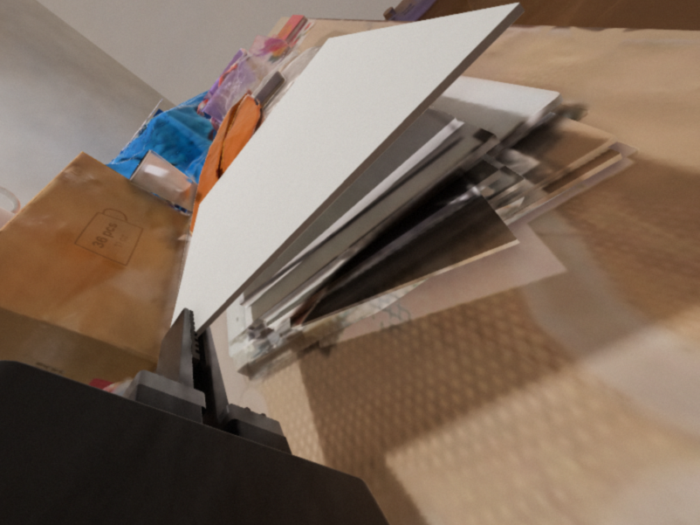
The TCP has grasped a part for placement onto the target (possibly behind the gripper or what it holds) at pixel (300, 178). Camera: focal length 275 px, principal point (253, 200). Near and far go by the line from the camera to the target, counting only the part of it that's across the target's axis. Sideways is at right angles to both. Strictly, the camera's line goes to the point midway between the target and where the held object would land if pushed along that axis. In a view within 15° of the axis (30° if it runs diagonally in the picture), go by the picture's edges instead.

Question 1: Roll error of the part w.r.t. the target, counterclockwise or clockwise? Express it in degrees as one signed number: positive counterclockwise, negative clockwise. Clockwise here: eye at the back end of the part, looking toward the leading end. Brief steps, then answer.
Across its leading end, its midline runs from (190, 258) to (379, 33)
Matched to the target, that would run from (190, 257) to (381, 33)
So it's rolled about 1° counterclockwise
=> +1

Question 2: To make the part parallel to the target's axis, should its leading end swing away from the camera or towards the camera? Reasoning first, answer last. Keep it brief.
If it were straight, the part would be seen about 67° from end-on
It's seen about 72° from end-on
Its back end leans 72 - 67 = 5° away from the camera, so its leading end points towards the camera
=> away

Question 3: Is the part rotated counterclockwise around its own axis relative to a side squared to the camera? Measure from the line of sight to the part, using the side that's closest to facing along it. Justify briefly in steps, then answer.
Across its leading end, its midline runs from (190, 258) to (379, 33)
Square to the camera, that would run from (188, 276) to (361, 39)
So it's rolled about 13° clockwise
=> no

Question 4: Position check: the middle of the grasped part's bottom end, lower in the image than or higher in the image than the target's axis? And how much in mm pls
lower, 7.9 mm

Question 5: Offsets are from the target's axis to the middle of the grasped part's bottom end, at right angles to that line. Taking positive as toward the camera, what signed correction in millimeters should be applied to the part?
-51.7 mm

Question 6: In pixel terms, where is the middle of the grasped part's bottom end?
(268, 165)

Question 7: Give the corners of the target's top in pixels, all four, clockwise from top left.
(348, 77), (456, 117), (238, 306), (229, 206)

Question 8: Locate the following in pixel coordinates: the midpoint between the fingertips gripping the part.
(185, 330)

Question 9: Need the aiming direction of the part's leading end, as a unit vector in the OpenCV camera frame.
[0.79, 0.52, 0.33]

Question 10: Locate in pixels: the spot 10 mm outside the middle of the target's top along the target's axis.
(293, 173)

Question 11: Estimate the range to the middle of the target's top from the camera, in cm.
27.9 cm

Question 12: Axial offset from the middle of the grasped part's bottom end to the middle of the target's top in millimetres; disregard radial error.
58.0 mm

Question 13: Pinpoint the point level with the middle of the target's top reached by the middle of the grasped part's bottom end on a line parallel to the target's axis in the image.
(319, 205)

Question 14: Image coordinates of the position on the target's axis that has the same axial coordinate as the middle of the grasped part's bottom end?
(256, 144)

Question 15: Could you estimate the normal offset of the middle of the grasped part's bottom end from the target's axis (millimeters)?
52.4 mm
